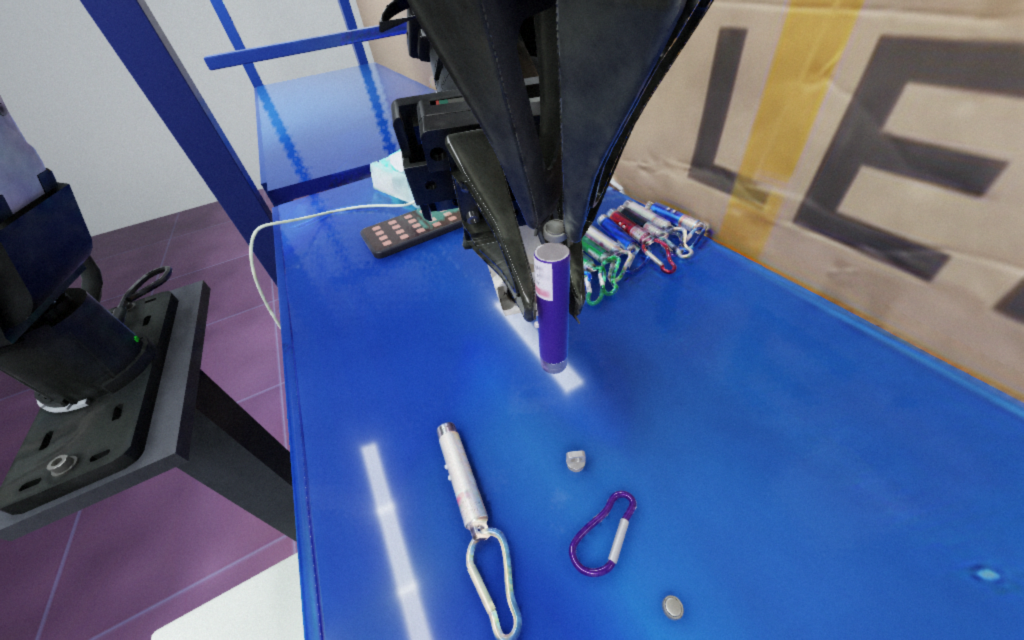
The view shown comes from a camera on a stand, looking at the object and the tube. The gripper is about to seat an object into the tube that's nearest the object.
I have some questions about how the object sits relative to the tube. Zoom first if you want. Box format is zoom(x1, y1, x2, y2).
zoom(520, 190, 620, 290)
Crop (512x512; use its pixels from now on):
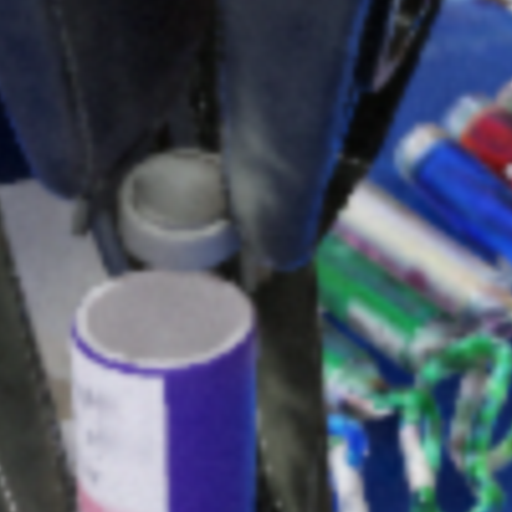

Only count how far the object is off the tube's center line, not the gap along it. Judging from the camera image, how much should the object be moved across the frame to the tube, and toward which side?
1.6 mm toward the left

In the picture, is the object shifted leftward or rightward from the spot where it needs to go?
It's shifted rightward.

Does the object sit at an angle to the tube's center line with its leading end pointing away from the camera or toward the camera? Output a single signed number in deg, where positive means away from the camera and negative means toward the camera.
+14
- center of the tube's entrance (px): [163, 317]
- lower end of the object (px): [184, 227]
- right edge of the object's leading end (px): [250, 224]
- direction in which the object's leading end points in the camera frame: [0.09, 0.54, 0.84]
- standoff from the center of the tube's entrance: 6.5 mm
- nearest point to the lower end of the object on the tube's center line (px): [160, 235]
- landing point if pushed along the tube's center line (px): [186, 309]
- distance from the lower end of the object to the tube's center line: 1.8 mm
